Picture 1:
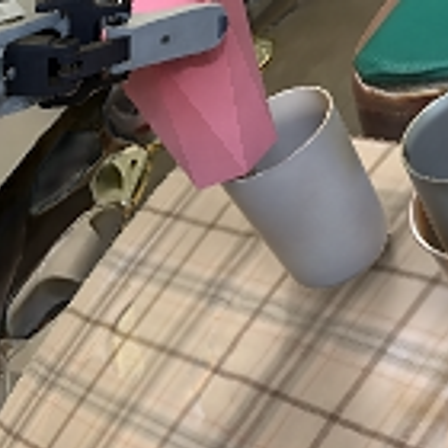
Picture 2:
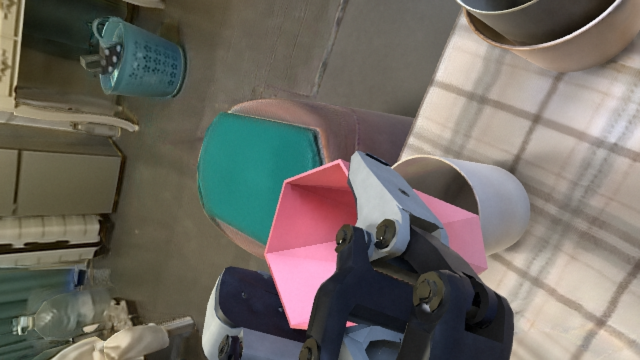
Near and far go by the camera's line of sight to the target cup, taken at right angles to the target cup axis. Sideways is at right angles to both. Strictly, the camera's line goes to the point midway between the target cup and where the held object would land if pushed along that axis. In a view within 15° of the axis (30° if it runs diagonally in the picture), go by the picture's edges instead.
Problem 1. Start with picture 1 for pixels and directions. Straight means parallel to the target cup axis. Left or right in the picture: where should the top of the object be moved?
Left
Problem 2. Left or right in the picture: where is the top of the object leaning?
Right
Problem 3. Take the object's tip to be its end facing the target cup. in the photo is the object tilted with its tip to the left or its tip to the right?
left
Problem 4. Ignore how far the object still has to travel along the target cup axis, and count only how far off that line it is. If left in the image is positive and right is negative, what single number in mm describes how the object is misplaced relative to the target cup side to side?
+23 mm
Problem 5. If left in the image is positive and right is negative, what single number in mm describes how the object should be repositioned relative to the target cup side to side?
-23 mm
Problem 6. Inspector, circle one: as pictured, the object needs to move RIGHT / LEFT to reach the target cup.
Right
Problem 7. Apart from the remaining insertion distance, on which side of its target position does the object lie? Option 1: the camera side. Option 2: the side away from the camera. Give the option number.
1
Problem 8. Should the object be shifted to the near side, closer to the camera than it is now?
No
